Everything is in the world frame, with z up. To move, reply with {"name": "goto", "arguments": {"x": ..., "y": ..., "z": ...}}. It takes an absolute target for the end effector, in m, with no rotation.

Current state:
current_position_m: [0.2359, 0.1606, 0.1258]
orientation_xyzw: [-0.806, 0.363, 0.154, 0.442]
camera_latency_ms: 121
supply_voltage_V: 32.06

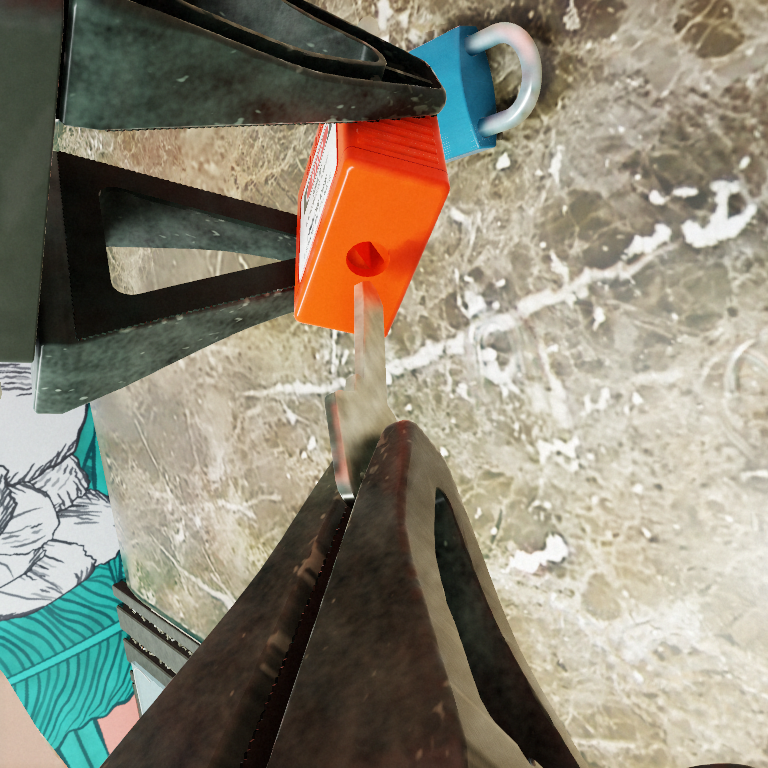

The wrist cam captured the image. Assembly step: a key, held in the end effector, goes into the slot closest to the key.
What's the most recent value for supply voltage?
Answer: 32.06 V
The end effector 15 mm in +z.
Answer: {"name": "goto", "arguments": {"x": 0.2359, "y": 0.1606, "z": 0.1408}}
